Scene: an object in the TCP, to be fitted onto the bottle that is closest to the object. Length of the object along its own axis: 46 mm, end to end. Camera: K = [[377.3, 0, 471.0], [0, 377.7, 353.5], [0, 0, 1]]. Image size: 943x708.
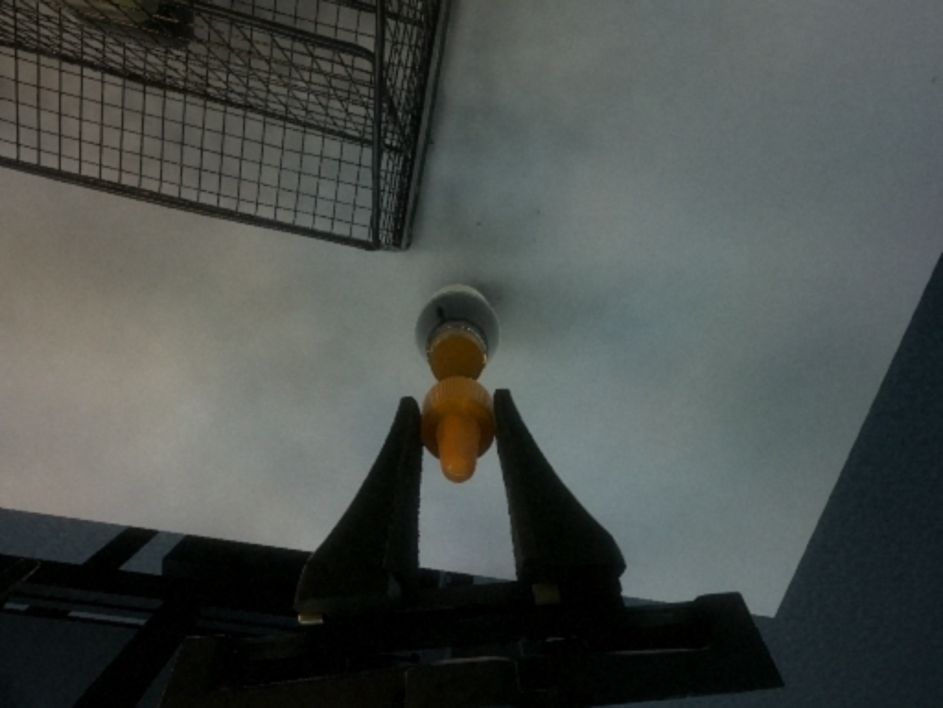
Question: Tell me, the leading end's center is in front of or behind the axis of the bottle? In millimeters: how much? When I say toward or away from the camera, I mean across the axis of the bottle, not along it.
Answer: Behind, 16.9 mm
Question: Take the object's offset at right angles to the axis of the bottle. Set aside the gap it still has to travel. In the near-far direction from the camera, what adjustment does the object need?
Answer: Move it nearer the camera.
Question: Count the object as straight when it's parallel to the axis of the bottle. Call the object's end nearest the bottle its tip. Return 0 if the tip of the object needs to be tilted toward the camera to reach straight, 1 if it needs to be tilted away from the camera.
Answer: 1
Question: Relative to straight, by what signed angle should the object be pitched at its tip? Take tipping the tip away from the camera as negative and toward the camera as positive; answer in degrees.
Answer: -4.9°
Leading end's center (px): (457, 409)
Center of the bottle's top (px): (457, 362)
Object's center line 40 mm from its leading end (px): (458, 463)
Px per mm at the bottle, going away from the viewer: 2.1
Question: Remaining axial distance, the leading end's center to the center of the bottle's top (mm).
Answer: Can't tell exactly when looking along the axis: roughly 0 to 19 mm. A look from the side would help.
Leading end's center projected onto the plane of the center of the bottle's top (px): (458, 397)
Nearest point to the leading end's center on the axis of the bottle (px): (456, 372)
